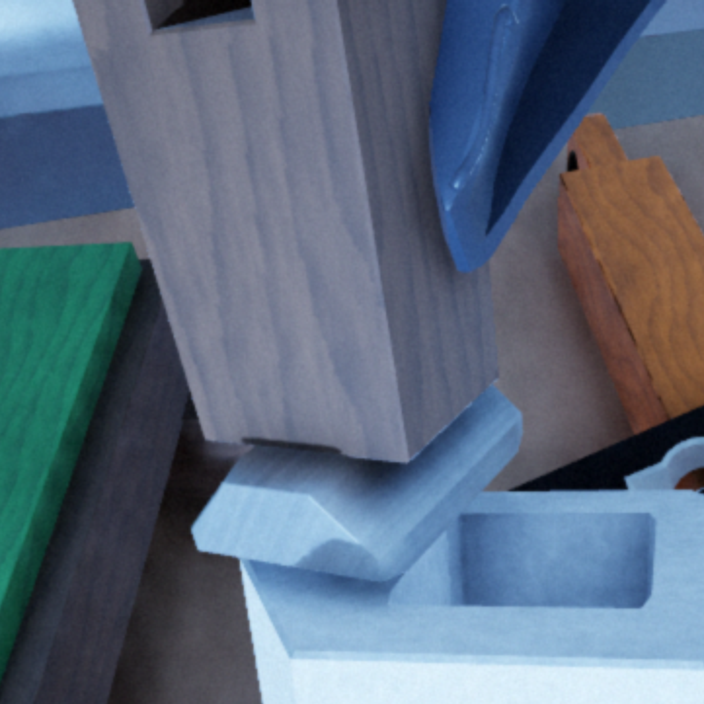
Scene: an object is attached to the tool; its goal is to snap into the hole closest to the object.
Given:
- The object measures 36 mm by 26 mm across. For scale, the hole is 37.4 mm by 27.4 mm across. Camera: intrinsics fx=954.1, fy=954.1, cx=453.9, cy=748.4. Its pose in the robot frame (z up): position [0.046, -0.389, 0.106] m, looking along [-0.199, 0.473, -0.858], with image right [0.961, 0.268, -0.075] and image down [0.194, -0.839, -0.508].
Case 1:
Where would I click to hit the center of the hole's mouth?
[534, 553]
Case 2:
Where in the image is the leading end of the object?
[370, 495]
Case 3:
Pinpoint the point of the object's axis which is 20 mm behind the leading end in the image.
[337, 321]
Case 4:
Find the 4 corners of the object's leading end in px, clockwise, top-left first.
[192, 556], [355, 423], [530, 440], [391, 592]
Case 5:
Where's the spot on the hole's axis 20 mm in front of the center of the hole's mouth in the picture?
[532, 370]
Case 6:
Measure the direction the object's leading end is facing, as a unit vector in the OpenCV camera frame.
[0.12, 0.74, 0.66]
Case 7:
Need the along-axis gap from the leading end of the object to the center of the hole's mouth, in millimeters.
6
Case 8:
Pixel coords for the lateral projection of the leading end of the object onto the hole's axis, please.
[534, 497]
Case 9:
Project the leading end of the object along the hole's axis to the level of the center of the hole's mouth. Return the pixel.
[375, 549]
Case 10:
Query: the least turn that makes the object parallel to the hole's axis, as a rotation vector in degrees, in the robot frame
[-14, -1, -2]
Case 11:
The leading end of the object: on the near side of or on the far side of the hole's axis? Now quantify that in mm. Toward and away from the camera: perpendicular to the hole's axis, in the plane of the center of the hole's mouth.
6 mm to the far side
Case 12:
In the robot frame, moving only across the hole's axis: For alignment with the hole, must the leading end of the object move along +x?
Yes
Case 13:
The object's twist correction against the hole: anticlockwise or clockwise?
The twist correction is anticlockwise.
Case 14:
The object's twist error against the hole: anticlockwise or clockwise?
The twist error is clockwise.
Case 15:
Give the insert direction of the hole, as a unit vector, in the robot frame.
[0.13, -0.51, -0.85]
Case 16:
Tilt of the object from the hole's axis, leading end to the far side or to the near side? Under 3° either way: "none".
Far side
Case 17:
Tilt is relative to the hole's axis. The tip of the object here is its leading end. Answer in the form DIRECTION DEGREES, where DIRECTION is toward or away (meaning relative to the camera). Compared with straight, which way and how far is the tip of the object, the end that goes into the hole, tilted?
away 14
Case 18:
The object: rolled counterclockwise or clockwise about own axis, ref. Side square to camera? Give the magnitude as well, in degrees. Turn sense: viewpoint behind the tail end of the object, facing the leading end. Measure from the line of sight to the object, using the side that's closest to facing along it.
35° clockwise
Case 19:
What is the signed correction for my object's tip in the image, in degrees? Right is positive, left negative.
-4°
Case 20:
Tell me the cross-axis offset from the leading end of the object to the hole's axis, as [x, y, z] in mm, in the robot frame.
[19.7, 1.3, 2.3]
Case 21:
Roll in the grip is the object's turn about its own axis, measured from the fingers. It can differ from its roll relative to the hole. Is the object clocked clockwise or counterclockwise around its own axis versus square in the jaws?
Clockwise
